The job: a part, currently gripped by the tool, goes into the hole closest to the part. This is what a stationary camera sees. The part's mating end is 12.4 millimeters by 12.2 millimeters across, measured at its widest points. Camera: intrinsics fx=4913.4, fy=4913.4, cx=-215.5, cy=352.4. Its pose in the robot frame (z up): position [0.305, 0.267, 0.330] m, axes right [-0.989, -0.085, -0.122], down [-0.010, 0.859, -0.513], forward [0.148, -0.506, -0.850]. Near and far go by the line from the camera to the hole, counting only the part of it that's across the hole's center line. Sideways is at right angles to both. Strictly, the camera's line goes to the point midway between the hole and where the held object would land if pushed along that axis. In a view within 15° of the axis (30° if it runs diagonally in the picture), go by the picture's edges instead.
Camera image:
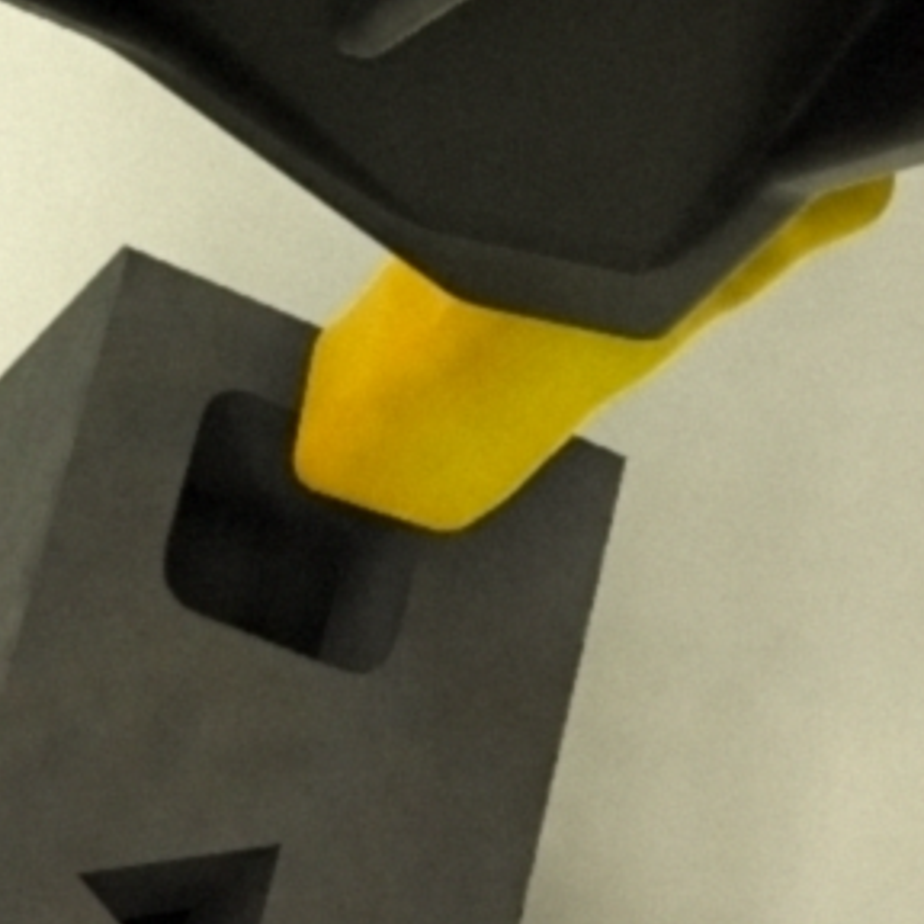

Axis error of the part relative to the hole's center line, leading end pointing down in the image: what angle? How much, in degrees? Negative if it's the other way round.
-1
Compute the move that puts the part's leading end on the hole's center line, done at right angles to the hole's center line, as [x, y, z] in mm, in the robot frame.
[1.6, 3.7, 0.4]
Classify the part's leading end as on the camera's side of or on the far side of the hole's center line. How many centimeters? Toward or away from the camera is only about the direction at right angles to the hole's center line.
0.4 cm to the far side
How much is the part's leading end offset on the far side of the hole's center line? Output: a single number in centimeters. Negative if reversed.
0.4
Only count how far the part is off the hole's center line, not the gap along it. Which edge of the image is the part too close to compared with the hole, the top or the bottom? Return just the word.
top
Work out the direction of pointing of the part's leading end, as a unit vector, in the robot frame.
[0.44, -0.10, -0.89]
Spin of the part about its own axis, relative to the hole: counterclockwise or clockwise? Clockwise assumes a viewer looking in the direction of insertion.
counterclockwise
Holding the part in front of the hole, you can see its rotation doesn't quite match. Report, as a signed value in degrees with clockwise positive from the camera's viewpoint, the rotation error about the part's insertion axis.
-5 degrees
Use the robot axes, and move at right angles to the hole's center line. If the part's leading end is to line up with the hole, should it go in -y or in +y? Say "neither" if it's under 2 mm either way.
+y
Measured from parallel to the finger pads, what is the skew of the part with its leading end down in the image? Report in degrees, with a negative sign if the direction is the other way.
0
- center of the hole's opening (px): (298, 531)
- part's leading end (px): (374, 441)
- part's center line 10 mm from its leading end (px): (447, 381)
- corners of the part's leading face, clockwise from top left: (305, 337), (466, 392), (444, 546), (279, 491)
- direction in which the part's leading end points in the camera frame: [-0.32, 0.37, 0.87]
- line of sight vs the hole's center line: 31°
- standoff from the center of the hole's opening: 0.7 cm
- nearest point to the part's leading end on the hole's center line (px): (345, 491)
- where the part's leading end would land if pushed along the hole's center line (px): (326, 482)
